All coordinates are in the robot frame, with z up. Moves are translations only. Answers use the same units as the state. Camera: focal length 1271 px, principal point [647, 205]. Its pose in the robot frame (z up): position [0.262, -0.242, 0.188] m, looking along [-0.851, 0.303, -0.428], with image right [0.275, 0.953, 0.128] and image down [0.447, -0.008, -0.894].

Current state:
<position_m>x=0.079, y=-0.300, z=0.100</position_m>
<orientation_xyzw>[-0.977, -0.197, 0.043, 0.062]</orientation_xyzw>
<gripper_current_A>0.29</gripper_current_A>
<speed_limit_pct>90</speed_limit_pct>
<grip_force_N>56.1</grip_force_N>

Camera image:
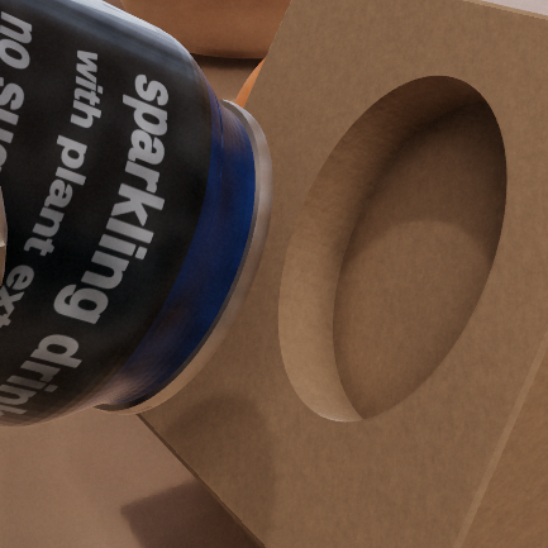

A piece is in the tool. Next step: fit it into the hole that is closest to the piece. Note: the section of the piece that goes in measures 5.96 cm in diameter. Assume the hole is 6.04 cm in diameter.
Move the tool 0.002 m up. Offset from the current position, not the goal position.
x=0.000, y=0.000, z=0.002

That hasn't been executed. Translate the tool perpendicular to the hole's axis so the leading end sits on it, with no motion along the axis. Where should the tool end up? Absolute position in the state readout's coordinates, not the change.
x=0.093, y=-0.286, z=0.117

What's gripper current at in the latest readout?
0.29 A
